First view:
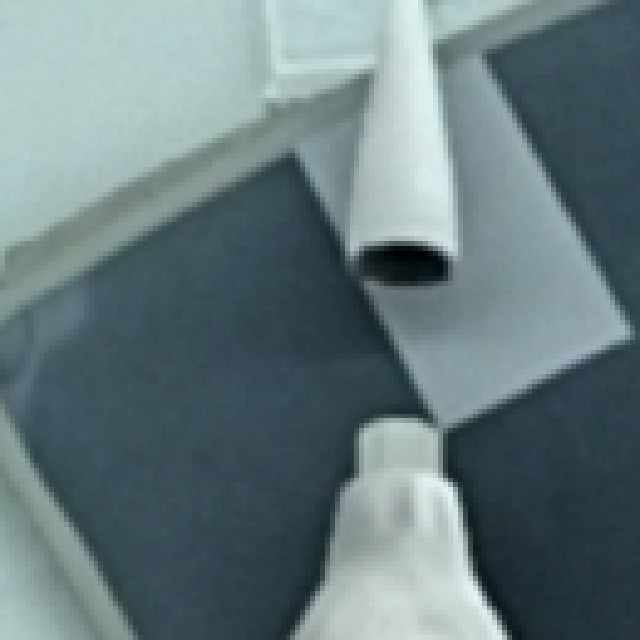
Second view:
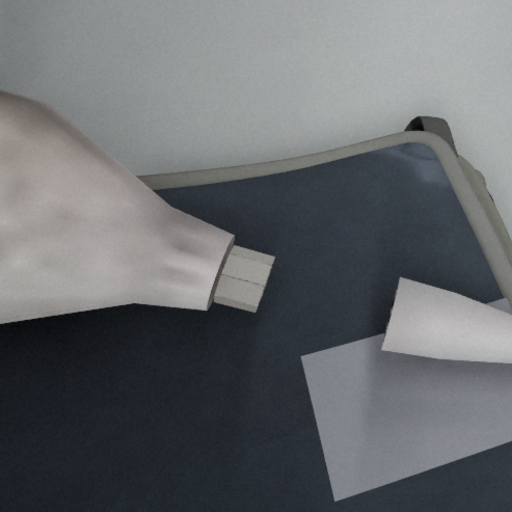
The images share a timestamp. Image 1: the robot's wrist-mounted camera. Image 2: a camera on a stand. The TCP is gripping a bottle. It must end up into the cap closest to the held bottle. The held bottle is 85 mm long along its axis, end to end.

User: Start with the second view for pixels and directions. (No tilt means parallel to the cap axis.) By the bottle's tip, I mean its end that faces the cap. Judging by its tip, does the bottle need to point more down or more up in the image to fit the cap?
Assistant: up
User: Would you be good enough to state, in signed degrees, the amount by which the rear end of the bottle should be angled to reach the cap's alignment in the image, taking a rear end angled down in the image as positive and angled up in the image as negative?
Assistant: +3°
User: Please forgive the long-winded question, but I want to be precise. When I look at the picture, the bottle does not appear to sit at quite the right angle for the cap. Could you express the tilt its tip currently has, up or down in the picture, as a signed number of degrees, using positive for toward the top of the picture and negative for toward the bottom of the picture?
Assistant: -3°
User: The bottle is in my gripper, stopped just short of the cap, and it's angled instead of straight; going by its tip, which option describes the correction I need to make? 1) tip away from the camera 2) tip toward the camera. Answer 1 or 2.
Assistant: 2
